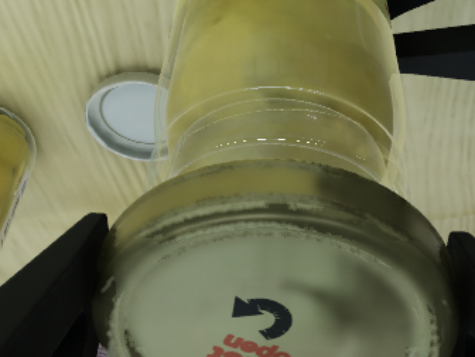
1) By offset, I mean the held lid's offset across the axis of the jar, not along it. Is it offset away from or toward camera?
Toward
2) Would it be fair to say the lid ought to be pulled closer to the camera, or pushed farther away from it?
pushed
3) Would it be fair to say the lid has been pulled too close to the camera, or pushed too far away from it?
pulled
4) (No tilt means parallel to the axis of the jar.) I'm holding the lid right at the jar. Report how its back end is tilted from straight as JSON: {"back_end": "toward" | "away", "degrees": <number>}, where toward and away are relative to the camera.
{"back_end": "toward", "degrees": 7.3}
